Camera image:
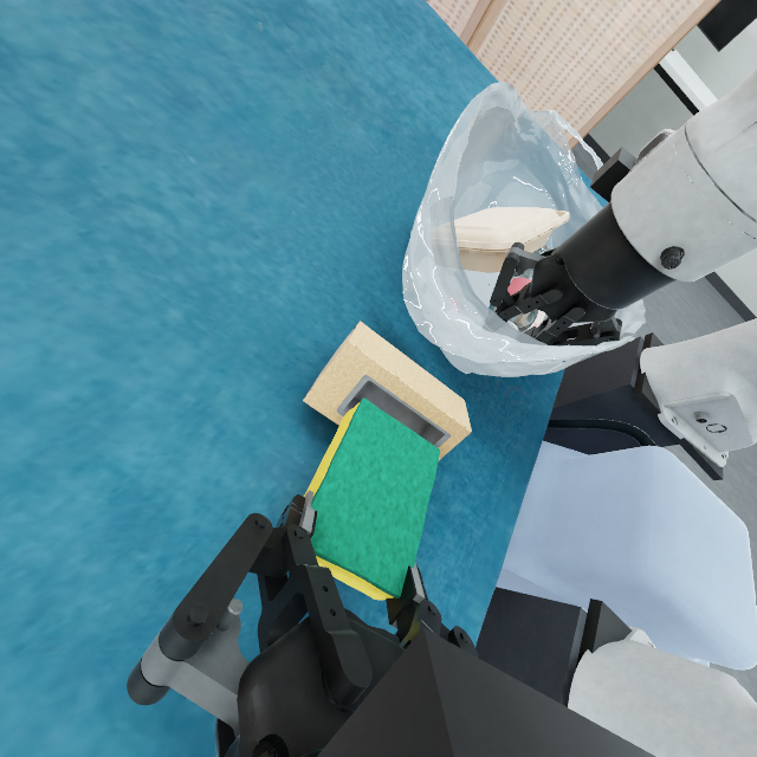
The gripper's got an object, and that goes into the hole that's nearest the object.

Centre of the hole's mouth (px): [392, 423]
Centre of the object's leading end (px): [391, 431]
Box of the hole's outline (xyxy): [340, 379, 445, 462]
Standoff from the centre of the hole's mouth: 8.5 mm
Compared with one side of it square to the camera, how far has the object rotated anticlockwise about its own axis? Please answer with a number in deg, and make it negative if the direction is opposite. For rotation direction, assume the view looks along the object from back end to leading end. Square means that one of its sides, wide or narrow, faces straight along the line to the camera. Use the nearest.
-22
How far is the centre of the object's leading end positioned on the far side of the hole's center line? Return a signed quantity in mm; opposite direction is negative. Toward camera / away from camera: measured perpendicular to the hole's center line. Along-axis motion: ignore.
1.6
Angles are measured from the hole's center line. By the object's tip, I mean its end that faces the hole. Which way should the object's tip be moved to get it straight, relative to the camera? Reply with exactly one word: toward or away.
away
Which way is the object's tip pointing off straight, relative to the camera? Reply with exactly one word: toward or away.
toward
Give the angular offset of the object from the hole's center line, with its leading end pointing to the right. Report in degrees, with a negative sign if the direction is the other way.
10
